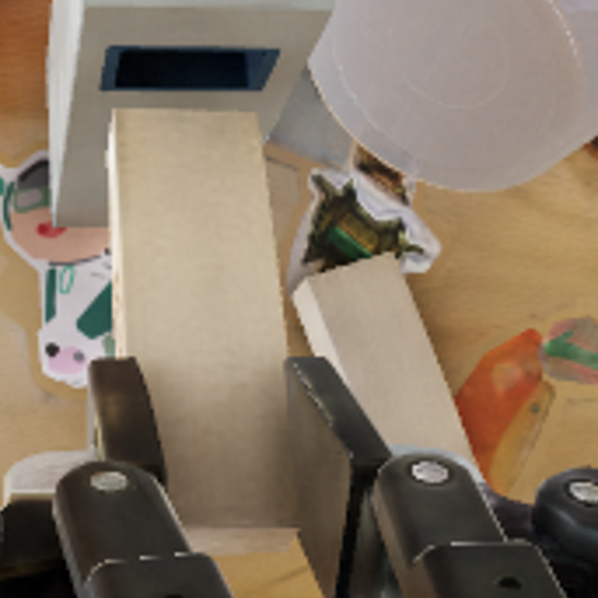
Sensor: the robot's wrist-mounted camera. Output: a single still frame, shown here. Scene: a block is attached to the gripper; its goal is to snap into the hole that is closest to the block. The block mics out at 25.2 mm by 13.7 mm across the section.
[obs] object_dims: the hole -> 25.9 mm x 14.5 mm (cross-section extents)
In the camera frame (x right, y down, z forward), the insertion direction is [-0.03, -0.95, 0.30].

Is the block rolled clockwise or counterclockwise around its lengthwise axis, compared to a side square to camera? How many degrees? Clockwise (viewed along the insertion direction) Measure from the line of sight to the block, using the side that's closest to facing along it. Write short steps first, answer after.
Across its leading end, its midline runs from [109, 130] to [250, 134]
Square to the camera, that would run from [110, 138] to [251, 126]
So it's rolled about 10° clockwise
=> 10 degrees clockwise
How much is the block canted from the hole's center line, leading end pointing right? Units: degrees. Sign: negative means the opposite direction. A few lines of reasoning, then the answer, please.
Leading end at [180, 132]
50 mm back along its center line: [202, 392]
If it were straight, that would be at [201, 412]
The difference has a component of 2.7 px right
At about 6.29 px/mm, that's 2.7 / 6.29 = 0.4 mm
Its rear end leans asin(0.4 / 50) = 0° that way
=> 0
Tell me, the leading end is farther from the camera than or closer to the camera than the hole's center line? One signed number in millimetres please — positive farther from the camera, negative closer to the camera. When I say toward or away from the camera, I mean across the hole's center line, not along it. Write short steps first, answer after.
Leading end at [180, 132], hole at [188, 69]
Gap along the axis ≈ 12.3 mm
Pushed straight in, it lands at [175, 70]
Its miss has a component of 0.1 px farther from the camera
Scale that way ≈ 2.55 px/mm
Offset = 0.1 / 2.55 = 0.0 mm
=> 0.0
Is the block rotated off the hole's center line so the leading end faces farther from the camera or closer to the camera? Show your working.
If it were straight, the block would be seen about 66° from end-on
It's seen about 53° from end-on
Its rear end leans 66 - 53 = 13° closer to the camera, so its leading end points farther from the camera
=> Farther
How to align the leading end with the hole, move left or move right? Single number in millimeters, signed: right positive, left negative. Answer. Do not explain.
2.3
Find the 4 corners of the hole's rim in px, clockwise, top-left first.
[121, 49], [266, 51], [249, 88], [113, 87]
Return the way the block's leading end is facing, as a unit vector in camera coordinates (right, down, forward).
[-0.01, -0.87, 0.50]
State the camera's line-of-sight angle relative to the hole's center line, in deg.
62
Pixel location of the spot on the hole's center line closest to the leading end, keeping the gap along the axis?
[193, 131]
